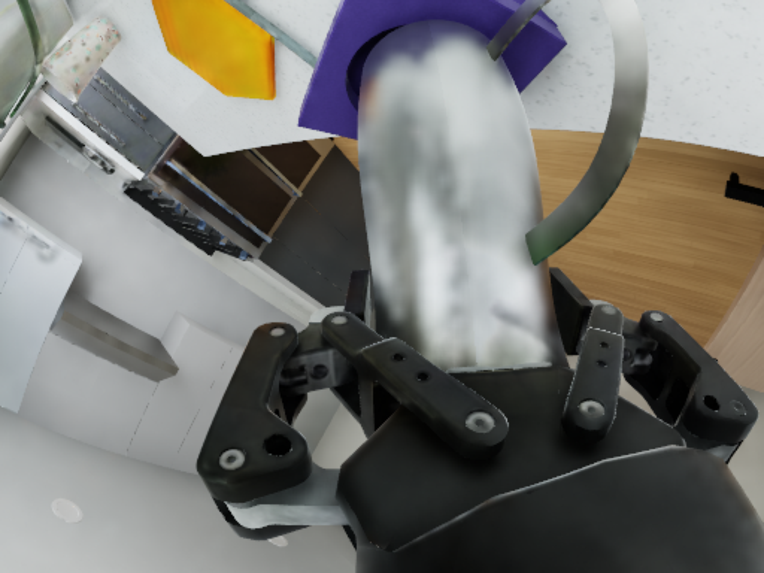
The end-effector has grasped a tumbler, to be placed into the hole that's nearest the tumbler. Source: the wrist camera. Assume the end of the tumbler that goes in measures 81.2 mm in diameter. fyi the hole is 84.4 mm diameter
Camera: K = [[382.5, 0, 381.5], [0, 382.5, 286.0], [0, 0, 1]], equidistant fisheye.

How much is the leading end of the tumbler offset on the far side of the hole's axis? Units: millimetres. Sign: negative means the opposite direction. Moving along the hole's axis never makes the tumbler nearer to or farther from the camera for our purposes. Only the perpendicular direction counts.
-6.7
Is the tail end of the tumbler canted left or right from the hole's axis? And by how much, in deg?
0°
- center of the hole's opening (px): (418,84)
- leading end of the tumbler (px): (433,76)
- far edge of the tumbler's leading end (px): (439,122)
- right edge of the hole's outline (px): (490,78)
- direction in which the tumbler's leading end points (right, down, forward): [-0.02, -0.94, 0.35]
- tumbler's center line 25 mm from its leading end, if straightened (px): (438,104)
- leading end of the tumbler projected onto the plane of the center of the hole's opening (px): (433,74)
